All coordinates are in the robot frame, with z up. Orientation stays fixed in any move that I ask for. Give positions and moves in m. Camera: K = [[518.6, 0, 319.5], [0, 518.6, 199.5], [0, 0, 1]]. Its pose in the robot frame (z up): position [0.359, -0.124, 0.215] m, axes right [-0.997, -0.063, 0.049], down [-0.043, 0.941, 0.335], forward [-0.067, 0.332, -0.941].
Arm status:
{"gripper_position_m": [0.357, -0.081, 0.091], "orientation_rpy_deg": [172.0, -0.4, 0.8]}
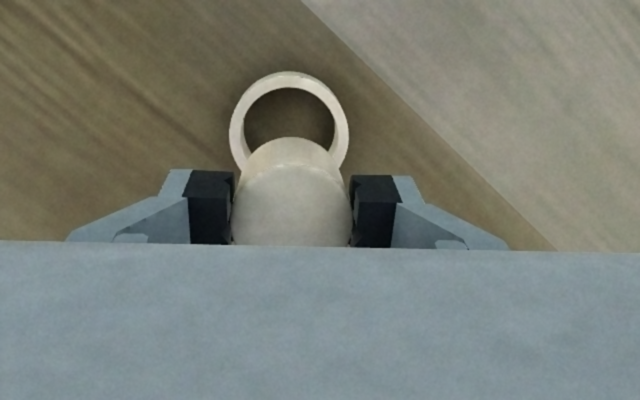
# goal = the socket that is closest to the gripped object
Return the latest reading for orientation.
[172.0, -0.4, 0.8]
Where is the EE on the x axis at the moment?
0.357 m
